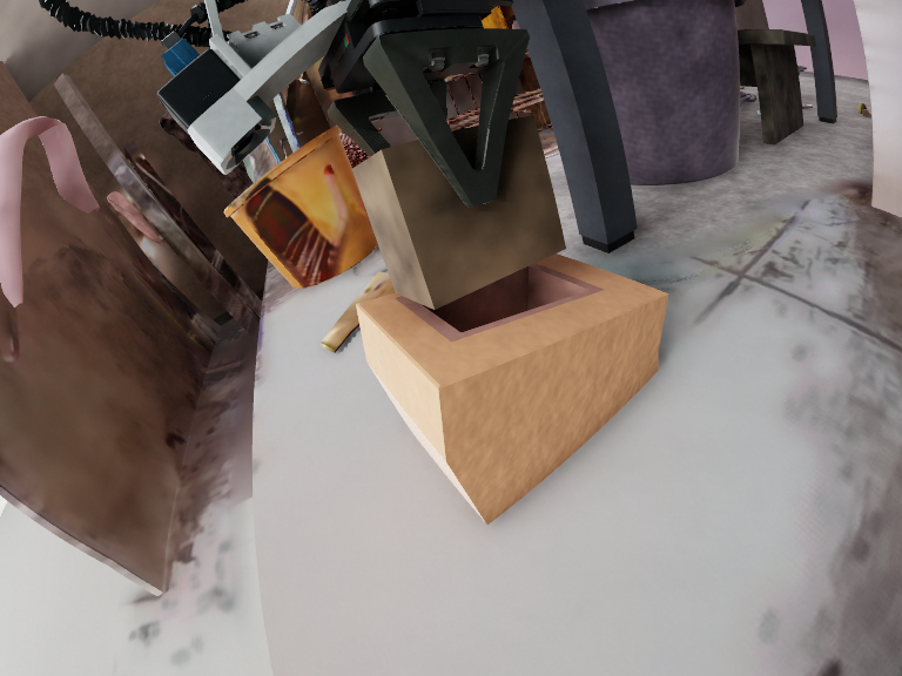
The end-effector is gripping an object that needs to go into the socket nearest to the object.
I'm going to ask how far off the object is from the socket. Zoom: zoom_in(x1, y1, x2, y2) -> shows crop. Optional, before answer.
zoom_in(340, 80, 660, 400)
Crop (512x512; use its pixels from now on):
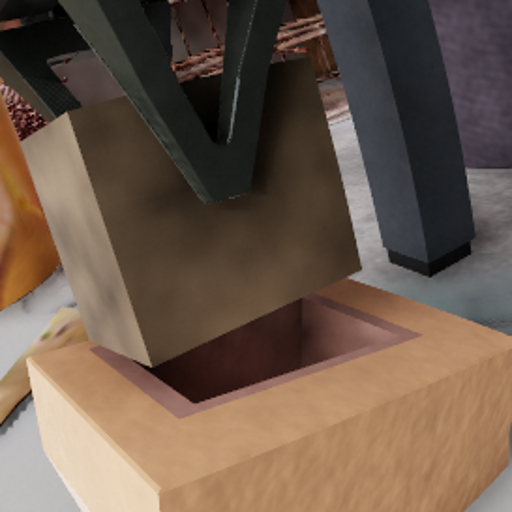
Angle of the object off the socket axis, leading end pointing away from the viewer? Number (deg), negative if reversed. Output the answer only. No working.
-2.0
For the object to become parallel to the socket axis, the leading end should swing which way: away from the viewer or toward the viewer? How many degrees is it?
away, 2.0°
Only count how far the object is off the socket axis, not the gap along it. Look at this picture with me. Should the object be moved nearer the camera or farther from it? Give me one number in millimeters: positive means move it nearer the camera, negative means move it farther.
+6.2 mm
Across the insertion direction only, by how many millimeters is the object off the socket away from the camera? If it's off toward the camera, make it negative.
+6.2 mm
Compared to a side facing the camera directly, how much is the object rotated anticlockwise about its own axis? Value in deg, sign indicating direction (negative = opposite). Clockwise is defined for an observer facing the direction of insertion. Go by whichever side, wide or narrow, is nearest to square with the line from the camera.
28.6
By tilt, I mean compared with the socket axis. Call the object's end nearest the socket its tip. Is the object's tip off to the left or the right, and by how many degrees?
The right, 12.9°
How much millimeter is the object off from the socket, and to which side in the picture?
11.2 mm to the left
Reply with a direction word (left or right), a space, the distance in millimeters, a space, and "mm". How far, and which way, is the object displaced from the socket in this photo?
left 11.2 mm
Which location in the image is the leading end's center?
(223, 304)
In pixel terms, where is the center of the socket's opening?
(259, 340)
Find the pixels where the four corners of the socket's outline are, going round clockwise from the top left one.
(113, 347), (302, 297), (399, 335), (194, 404)
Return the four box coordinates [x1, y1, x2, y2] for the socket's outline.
[113, 297, 399, 404]
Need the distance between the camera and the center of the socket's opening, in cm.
20.3 cm
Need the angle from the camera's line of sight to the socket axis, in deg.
68.1°
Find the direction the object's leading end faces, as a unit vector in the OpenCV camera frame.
[0.28, 0.87, 0.41]
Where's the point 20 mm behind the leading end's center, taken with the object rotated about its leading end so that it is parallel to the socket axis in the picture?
(221, 245)
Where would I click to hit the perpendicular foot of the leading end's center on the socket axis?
(258, 309)
